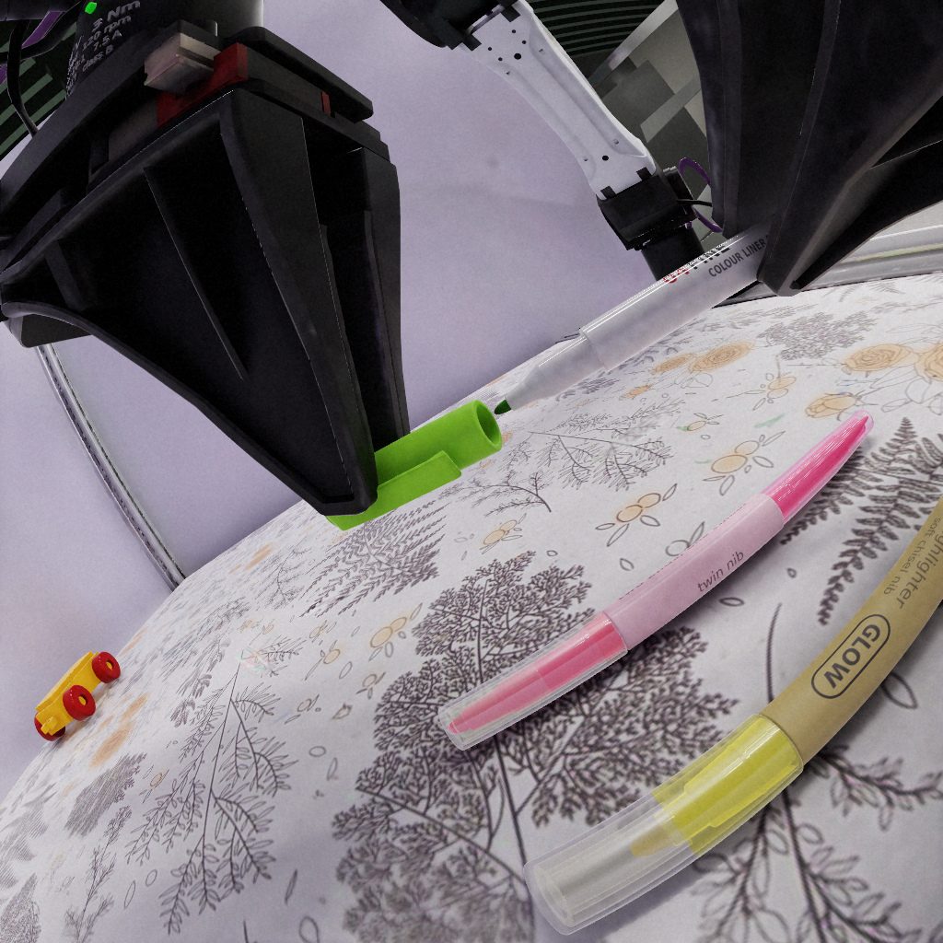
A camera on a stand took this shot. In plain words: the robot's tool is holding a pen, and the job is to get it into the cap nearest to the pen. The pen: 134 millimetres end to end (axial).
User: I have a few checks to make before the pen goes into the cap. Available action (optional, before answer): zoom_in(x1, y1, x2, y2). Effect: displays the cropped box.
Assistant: zoom_in(450, 290, 640, 480)
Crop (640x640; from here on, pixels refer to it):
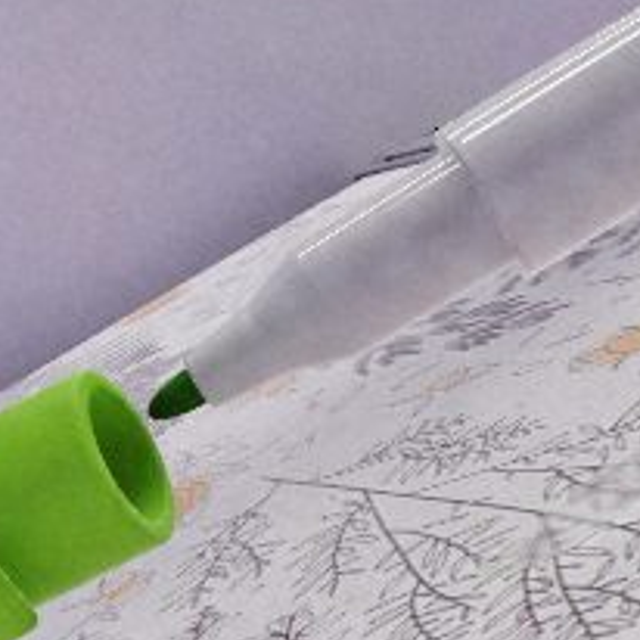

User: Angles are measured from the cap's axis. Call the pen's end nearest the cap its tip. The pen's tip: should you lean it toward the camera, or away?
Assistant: away

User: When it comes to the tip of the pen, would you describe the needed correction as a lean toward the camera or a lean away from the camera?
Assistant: Away

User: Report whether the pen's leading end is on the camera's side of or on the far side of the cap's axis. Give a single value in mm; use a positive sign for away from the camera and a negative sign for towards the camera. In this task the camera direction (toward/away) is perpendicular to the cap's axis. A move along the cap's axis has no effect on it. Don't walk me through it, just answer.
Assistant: 5.1

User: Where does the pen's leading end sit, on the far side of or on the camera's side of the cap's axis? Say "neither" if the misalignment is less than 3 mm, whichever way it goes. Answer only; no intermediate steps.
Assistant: Far side
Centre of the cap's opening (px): x=127, y=454
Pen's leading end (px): x=148, y=415
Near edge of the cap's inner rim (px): x=106, y=465
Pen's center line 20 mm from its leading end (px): x=429, y=237
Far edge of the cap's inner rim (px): x=146, y=444
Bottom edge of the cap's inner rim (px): x=160, y=520
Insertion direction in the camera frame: [-0.84, 0.39, 0.38]
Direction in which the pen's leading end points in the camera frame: [-0.83, 0.51, 0.23]
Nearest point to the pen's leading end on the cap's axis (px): x=137, y=449
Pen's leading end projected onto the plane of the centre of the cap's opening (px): x=139, y=420
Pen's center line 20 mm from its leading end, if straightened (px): x=446, y=267
